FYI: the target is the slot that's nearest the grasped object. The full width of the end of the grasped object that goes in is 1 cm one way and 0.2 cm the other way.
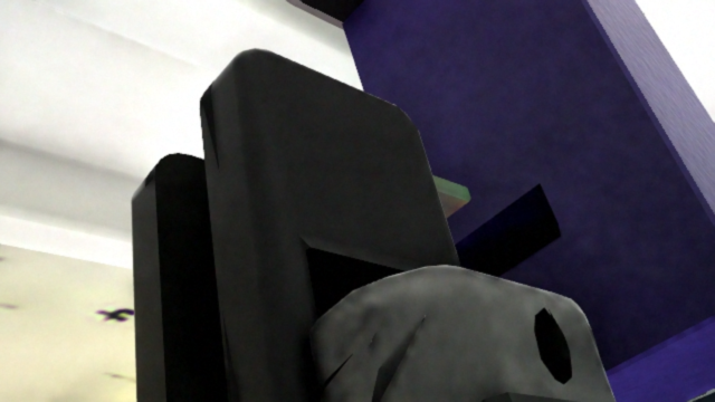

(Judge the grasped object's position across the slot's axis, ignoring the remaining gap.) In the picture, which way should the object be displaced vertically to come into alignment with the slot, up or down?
Down

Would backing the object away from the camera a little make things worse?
Yes
